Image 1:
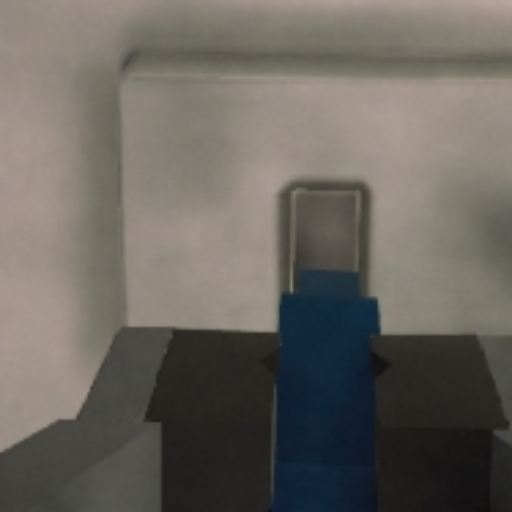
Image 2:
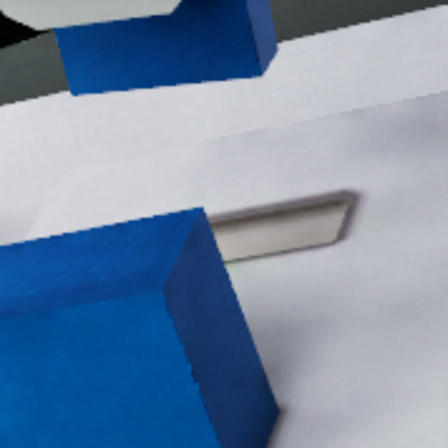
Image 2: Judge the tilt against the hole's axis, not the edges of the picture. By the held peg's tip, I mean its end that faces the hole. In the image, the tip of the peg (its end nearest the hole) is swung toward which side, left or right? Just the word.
left
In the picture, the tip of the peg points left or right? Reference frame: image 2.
left
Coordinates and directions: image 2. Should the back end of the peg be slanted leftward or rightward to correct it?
It should be slanted leftward.
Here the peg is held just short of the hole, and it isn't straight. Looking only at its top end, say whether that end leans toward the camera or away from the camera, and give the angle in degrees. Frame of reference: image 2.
Toward the camera, 2°
